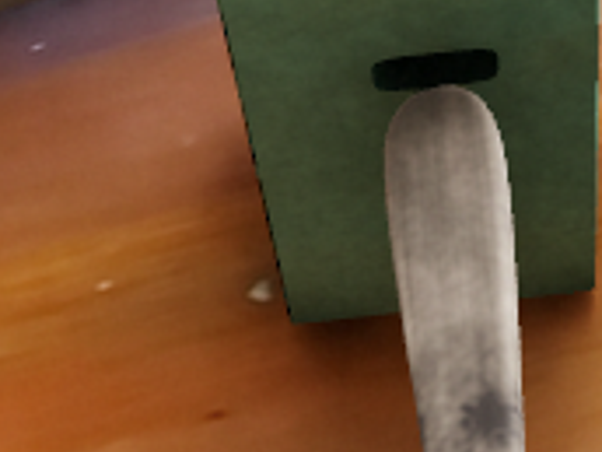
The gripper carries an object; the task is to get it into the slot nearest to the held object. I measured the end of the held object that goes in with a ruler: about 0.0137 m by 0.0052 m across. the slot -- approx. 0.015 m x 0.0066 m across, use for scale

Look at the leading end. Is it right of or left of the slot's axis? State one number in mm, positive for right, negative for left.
-0.2

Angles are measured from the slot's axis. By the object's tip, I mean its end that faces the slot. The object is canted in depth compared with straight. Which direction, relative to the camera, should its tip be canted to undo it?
Toward the camera

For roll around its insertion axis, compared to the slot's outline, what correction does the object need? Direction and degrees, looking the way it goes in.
Clockwise 10°

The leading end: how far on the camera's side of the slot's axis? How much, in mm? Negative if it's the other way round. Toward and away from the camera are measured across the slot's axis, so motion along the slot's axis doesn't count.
0.0

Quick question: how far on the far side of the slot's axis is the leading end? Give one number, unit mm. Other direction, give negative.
0.0

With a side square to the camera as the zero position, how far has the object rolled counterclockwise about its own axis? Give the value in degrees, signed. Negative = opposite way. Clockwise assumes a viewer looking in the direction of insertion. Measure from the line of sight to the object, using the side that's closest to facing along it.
10

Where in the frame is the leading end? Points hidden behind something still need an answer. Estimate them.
x=437, y=97

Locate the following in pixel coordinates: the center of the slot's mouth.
x=435, y=70

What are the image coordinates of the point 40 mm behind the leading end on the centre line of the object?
x=465, y=371

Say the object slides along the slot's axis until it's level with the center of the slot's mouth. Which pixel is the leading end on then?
x=434, y=70

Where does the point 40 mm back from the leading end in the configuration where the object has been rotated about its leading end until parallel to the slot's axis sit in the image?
x=473, y=397
